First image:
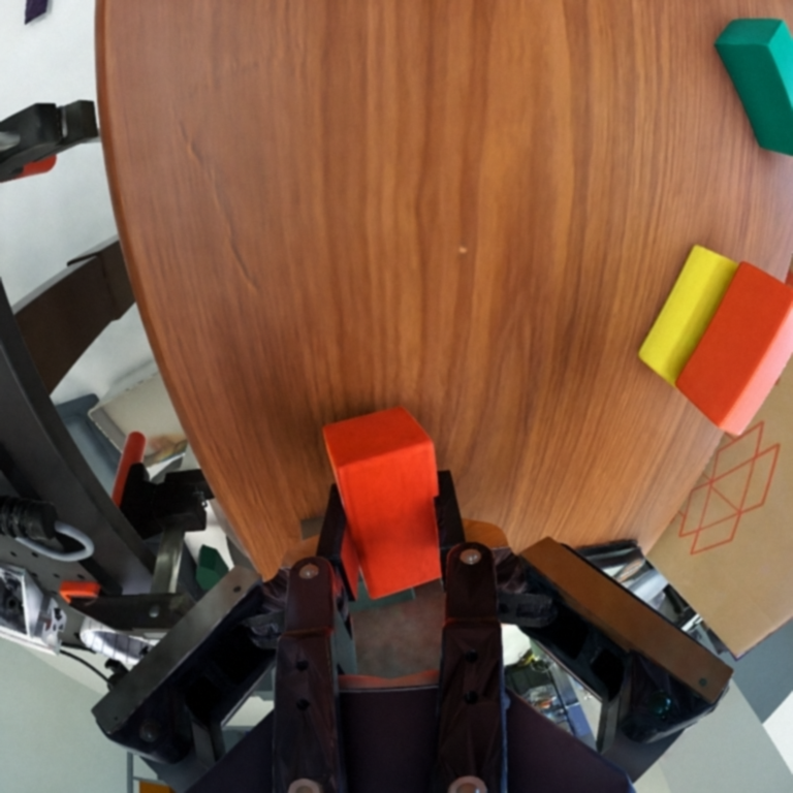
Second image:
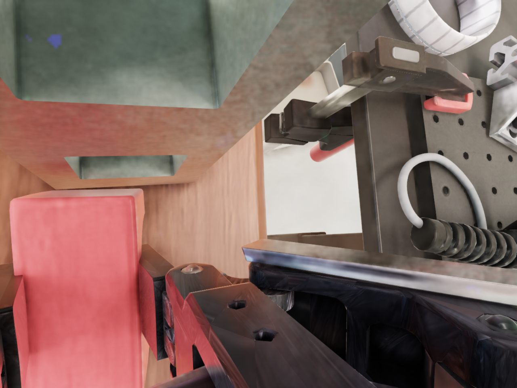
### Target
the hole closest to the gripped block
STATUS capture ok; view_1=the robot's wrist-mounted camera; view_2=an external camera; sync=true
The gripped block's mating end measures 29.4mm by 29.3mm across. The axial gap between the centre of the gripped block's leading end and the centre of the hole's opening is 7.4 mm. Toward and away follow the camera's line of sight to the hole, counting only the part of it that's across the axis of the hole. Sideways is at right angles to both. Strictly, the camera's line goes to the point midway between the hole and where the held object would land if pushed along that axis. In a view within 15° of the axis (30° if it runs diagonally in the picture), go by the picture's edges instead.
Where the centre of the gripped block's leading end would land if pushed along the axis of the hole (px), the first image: (399, 572)
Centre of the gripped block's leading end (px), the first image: (397, 563)
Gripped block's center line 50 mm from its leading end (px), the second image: (97, 350)
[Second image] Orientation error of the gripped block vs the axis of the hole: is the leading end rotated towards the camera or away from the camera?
Towards
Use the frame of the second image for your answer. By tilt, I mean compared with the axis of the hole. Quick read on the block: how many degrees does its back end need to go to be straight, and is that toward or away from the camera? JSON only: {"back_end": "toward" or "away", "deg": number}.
{"back_end": "toward", "deg": 12.6}
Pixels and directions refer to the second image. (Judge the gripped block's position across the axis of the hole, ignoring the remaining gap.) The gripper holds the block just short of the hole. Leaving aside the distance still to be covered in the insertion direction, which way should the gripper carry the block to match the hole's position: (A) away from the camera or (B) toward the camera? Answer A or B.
A
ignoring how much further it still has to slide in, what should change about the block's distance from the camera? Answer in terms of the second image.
make it farther
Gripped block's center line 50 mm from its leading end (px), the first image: (377, 458)
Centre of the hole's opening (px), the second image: (129, 168)
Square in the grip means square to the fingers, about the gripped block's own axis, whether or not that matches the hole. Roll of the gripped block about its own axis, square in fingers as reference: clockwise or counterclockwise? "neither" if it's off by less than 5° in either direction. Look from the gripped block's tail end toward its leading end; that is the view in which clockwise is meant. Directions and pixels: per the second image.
Counterclockwise
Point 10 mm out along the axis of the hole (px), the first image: (365, 561)
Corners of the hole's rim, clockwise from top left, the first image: (327, 549), (399, 534), (416, 599), (335, 615)
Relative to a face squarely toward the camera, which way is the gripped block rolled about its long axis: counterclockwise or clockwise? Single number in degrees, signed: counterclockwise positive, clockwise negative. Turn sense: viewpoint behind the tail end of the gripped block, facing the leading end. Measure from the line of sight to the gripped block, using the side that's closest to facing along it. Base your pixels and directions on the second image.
+13.5
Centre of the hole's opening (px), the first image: (369, 573)
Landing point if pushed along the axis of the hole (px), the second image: (86, 167)
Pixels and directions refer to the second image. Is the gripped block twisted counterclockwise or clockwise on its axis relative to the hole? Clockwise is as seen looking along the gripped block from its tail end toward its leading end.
Counterclockwise
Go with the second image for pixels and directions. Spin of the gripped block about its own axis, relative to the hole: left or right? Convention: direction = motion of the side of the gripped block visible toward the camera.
Left
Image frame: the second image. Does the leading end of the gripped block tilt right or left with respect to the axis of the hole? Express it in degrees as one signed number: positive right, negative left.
+0.6
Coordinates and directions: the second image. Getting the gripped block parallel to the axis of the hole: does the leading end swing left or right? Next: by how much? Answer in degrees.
Left, 0.6°
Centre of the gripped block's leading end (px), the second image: (88, 191)
